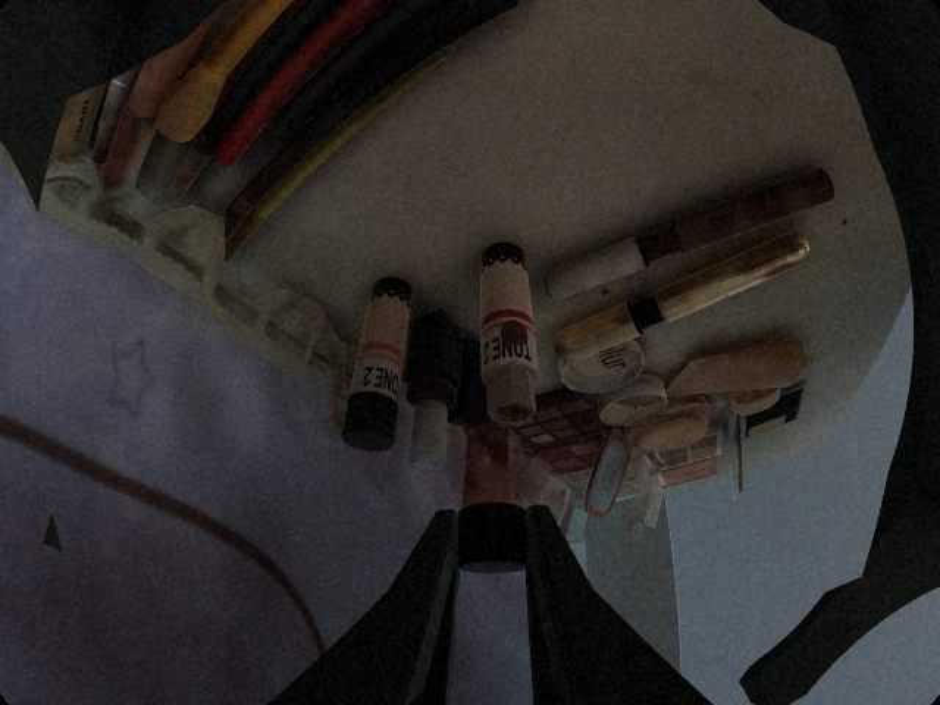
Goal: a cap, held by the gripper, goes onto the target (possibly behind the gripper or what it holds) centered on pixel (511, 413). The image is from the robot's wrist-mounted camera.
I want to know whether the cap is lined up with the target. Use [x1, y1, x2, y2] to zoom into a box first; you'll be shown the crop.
[340, 340, 570, 570]
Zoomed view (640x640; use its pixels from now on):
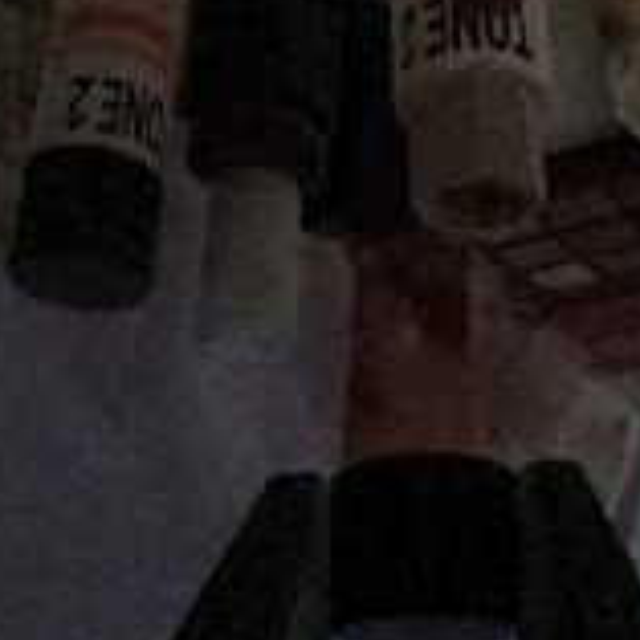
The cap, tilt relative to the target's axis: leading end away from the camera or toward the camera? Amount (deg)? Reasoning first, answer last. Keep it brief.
If it were straight, the cap would be seen about 77° from end-on
It's seen about 72° from end-on
Its tail end leans 77 - 72 = 5° toward the camera, so its leading end points away from the camera
Answer: away, 5°
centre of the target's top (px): [478, 206]
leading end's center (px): [424, 481]
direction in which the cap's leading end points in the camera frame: [0.01, -0.75, 0.66]
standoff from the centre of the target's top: 31.2 mm
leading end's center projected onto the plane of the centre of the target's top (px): [422, 209]
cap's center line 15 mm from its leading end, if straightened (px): [425, 626]
